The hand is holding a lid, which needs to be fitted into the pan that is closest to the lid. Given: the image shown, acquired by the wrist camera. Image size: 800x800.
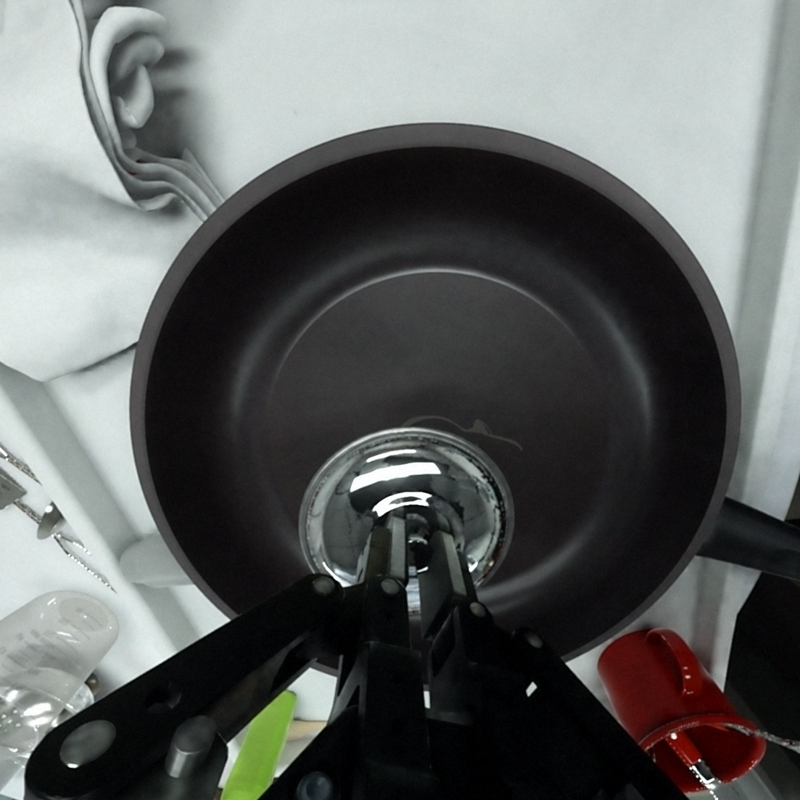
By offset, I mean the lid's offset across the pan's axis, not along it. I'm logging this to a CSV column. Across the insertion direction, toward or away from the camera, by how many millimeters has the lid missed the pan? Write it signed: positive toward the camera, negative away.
2.9
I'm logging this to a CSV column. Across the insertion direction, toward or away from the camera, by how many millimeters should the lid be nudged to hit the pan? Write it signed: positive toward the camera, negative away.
-2.9
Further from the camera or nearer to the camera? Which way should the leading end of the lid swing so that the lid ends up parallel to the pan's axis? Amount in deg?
4° nearer
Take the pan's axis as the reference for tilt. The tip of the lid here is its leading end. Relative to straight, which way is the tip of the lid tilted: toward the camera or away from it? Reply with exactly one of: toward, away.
away
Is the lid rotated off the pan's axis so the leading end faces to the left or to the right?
left
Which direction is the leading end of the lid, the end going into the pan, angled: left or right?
left
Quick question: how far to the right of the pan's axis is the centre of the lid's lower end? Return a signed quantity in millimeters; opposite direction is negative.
-14.1
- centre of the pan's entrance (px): (439, 497)
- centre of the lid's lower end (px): (410, 528)
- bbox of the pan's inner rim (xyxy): [148, 150, 725, 682]
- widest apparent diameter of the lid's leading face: 215 px
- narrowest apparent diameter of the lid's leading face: 188 px
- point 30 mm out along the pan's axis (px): (441, 528)
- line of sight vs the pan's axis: 29°
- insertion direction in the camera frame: [-0.01, -0.40, 0.92]
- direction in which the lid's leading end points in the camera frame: [-0.12, -0.33, 0.93]
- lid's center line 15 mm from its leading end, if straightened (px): (408, 549)
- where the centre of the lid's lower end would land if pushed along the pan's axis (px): (413, 492)
